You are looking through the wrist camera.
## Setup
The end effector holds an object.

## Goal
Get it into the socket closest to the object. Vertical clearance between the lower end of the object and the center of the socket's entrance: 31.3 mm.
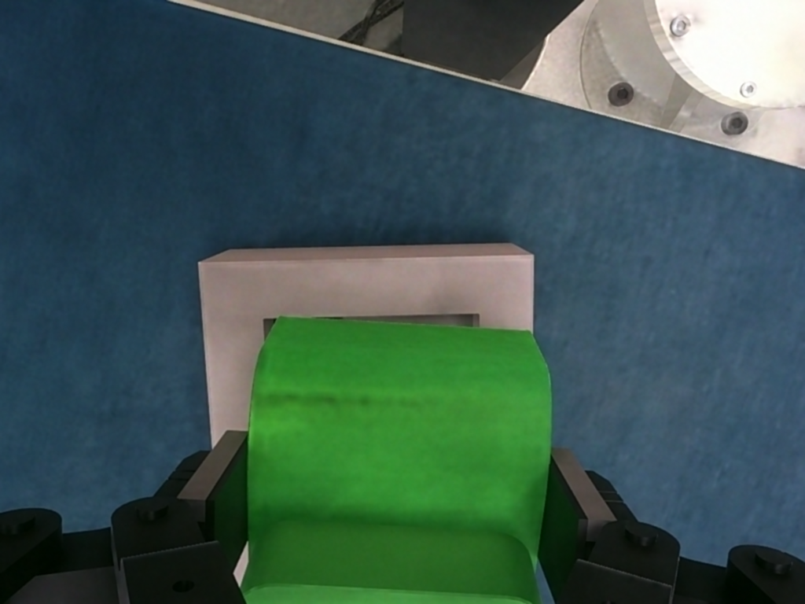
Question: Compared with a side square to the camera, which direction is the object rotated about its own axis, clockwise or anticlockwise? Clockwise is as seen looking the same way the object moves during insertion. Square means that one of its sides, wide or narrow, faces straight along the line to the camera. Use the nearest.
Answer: clockwise

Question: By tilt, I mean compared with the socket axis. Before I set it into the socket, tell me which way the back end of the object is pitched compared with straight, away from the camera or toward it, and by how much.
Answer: Away from the camera by 8°

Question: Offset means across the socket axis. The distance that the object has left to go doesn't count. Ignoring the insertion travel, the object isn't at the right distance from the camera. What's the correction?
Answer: Move it farther from the camera.

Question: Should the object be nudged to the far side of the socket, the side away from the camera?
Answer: Yes

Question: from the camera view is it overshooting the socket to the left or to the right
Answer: to the right

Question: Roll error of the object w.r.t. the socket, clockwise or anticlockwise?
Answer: clockwise

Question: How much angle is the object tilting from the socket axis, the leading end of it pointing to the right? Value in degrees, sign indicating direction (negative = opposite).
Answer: 1
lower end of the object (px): x=397, y=434
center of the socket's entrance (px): x=374, y=419
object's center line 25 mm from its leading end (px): x=395, y=490
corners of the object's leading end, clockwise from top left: x=278, y=315, x=530, y=329, x=504, y=540, x=278, y=528
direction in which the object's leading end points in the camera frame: [0.01, -0.32, 0.95]
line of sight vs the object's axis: 30°
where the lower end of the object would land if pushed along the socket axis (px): x=397, y=396
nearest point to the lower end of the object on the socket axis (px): x=371, y=460
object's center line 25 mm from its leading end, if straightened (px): x=398, y=475
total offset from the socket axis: 10.1 mm
